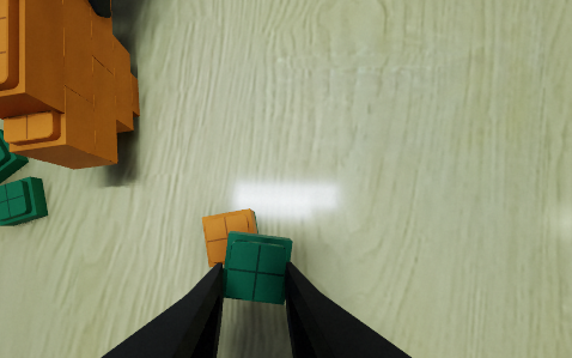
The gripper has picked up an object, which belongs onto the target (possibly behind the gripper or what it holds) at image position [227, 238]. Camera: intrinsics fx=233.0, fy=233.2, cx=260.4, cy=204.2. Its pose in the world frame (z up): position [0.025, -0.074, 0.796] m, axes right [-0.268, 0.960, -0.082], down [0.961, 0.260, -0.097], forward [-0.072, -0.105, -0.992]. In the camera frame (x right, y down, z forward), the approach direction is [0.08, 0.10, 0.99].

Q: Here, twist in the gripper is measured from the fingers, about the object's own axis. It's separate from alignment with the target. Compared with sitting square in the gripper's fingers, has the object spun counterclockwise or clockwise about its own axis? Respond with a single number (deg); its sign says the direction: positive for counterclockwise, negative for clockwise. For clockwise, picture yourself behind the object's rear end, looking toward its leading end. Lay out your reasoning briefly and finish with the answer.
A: Across its leading end, its midline runs from (226, 260) to (286, 267)
Square in the fingers, that would run from (226, 264) to (286, 263)
So it's rolled about 8° clockwise
Final answer: -8

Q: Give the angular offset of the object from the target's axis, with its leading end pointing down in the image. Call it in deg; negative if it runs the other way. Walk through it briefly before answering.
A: Leading end at (256, 264)
10 mm back along its center line: (256, 269)
If it were straight, that would be at (254, 267)
The difference has a component of 2.3 px down in the image
At about 2.11 px/mm, that's 2.3 / 2.11 = 1.1 mm
Its rear end leans asin(1.1 / 10) = 6° that way, so its leading end points up in the image
Final answer: -6

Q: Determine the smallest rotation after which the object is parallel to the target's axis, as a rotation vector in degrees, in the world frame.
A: [8, -4, 0]

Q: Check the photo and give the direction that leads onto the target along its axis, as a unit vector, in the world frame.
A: [0.00, 0.00, -1.00]

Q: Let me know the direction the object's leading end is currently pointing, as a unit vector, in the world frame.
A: [-0.08, -0.13, -0.99]

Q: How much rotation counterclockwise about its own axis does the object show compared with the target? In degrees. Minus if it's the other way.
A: -18

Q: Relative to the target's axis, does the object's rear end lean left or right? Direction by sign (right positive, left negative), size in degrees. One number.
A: 6

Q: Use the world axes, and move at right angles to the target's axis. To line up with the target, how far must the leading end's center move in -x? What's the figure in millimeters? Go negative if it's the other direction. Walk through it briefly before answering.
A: Move right ≈ -19.0 mm, along [-0.27, 0.96, 0.00]
Move down in the image ≈ -12.8 mm, along [0.96, 0.27, 0.00]
x: -19.0 × -0.27 + -12.8 × 0.96 = -7.2 mm
Final answer: 7.2

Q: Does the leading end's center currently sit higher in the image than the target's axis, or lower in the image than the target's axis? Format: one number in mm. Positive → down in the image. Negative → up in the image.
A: 12.8

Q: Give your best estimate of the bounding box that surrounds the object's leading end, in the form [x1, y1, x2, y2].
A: [222, 230, 290, 297]

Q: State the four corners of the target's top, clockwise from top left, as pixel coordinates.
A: (203, 220), (245, 212), (253, 256), (209, 264)

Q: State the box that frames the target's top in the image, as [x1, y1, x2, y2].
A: [203, 212, 253, 264]

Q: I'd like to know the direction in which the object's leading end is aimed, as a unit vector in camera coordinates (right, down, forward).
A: [-0.03, -0.01, 1.00]

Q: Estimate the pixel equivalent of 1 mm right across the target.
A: 1.6

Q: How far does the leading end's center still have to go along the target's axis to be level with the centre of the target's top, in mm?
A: Unclear when looking along the axis: probably 5 to 20 mm. A look from the side would help.

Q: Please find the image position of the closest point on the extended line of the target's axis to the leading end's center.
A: (221, 239)

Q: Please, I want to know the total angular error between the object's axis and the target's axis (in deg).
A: 9°
